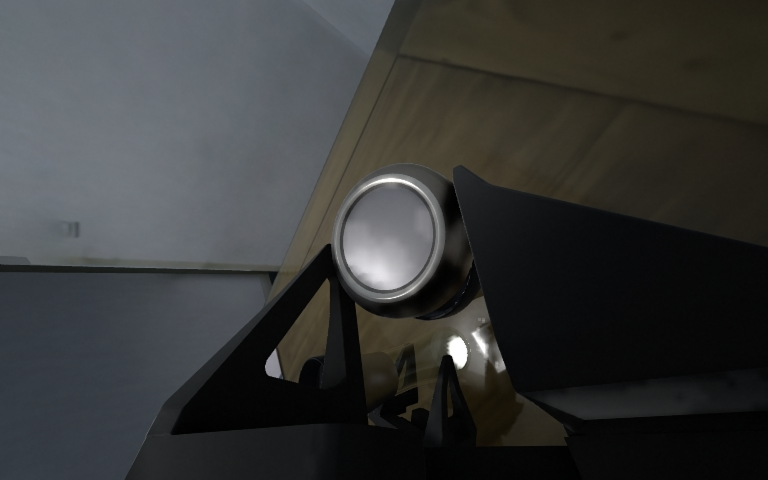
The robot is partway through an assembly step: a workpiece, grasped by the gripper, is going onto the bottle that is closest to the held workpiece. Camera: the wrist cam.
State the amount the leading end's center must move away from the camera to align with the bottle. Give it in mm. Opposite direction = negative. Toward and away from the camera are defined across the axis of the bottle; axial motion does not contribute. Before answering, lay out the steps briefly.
Leading end at (397, 240), bottle at (419, 260)
Gap along the axis ≈ 23.9 mm
Pushed straight on, it lands at (430, 245)
Its miss has a component of 9.5 px nearer to the camera
Scale that way ≈ 1.6 px/mm
Offset = 9.5 / 1.6 = 5.9 mm
=> 5.9
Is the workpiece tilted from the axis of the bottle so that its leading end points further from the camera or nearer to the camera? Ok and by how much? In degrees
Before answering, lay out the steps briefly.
If it were straight, the workpiece would be seen about 44° from end-on
It's seen about 29° from end-on
Its back end leans 44 - 29 = 15° nearer to the camera, so its leading end points further from the camera
=> further, 15°
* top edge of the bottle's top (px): (426, 203)
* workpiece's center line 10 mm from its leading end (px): (385, 237)
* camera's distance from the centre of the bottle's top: 12.5 cm
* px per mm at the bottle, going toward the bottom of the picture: 1.9
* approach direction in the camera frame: [0.72, 0.11, 0.68]
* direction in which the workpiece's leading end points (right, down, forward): [0.52, 0.12, 0.84]
